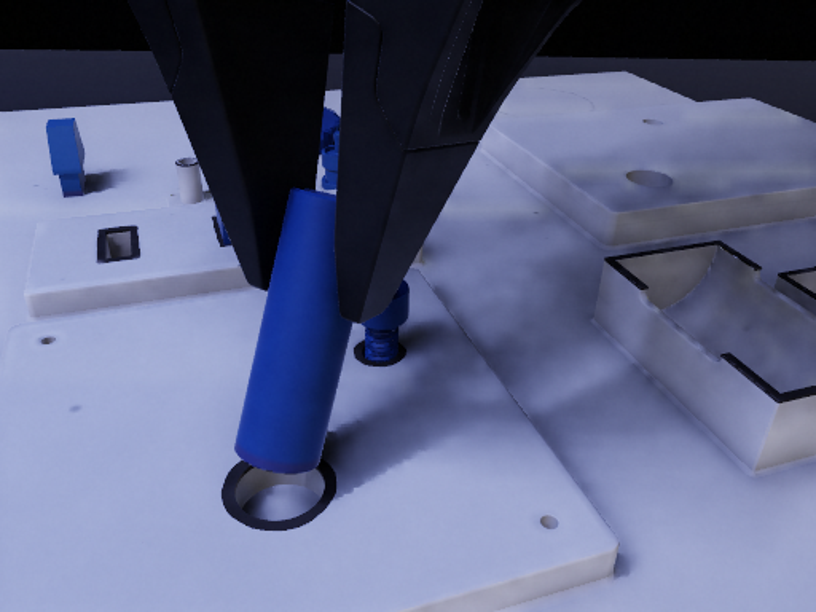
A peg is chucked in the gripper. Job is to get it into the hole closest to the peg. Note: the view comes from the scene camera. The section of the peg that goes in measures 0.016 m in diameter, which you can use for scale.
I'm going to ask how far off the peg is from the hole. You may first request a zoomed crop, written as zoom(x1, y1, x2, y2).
zoom(40, 132, 520, 612)
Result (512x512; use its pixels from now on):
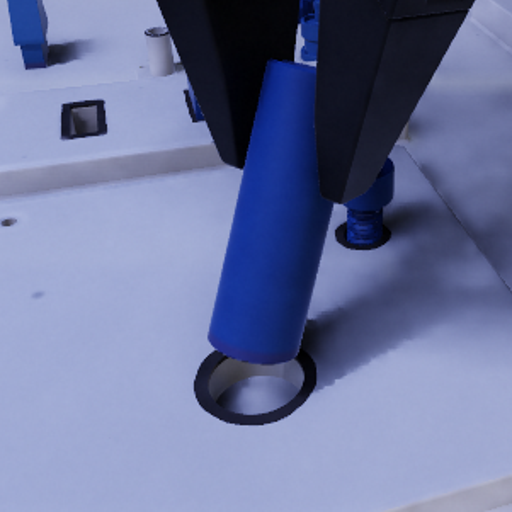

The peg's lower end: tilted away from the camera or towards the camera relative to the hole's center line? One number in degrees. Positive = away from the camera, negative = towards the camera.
-19

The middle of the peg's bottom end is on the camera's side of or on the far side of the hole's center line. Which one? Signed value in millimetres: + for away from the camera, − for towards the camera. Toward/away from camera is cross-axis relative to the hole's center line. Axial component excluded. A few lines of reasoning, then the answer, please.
Lower end at (252, 345), hole at (256, 378)
Gap along the axis ≈ 8.0 mm
Pushed straight in, it lands at (255, 378)
Its miss has a component of 0.7 px towards the camera
Scale that way ≈ 4.0 px/mm
Offset = 0.7 / 4.0 = 0.2 mm
So: -0.2

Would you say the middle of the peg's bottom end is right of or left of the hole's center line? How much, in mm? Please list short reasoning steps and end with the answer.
Lower end at (252, 345), hole at (256, 378)
Gap along the axis ≈ 8.0 mm
Pushed straight in, it lands at (255, 378)
Its miss has a component of 0.7 px left
Scale that way ≈ 5.66 px/mm
Offset = 0.7 / 5.66 = 0.1 mm
So: 0.1 mm left

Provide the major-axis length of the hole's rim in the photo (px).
97

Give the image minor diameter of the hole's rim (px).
68

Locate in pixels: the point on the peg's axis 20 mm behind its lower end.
(277, 237)

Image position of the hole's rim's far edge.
(253, 345)

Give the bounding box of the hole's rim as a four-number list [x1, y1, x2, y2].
[207, 345, 304, 414]

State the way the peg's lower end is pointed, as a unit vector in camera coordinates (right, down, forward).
[-0.24, 0.96, 0.16]
